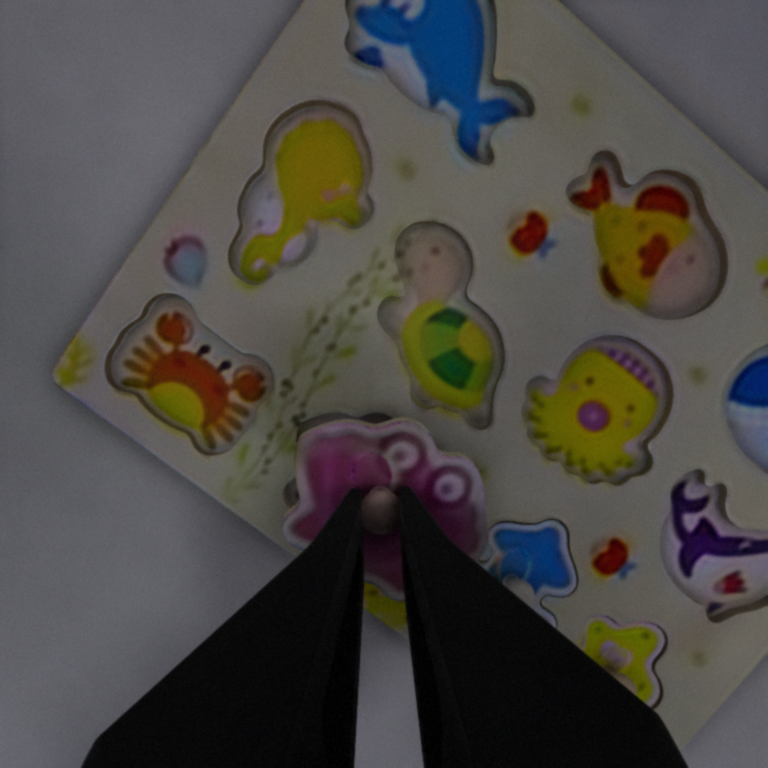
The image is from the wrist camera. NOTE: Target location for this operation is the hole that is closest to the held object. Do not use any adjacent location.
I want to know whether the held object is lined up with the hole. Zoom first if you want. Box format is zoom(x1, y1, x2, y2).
zoom(190, 250, 610, 670)
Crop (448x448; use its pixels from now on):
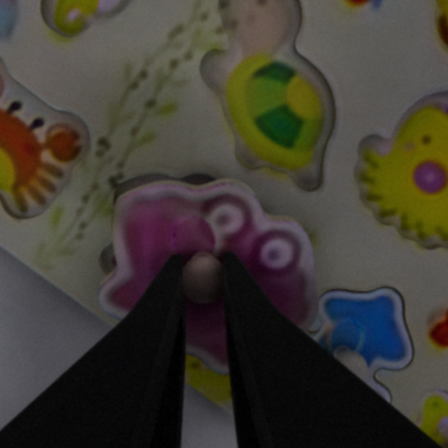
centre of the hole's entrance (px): [186, 245]
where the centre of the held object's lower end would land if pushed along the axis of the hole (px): [207, 230]
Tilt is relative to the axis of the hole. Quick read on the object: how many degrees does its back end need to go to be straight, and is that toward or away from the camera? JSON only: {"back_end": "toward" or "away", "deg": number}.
{"back_end": "toward", "deg": 5}
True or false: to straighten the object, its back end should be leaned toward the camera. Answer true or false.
true
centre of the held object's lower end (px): [210, 269]
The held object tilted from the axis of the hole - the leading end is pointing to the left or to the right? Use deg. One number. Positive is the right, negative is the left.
-1
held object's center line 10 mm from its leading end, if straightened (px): [211, 284]
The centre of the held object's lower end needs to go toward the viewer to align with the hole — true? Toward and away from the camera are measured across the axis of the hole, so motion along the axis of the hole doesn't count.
no
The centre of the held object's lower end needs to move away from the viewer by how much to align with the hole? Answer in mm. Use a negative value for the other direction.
5.9
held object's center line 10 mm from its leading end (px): [211, 287]
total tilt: 5°
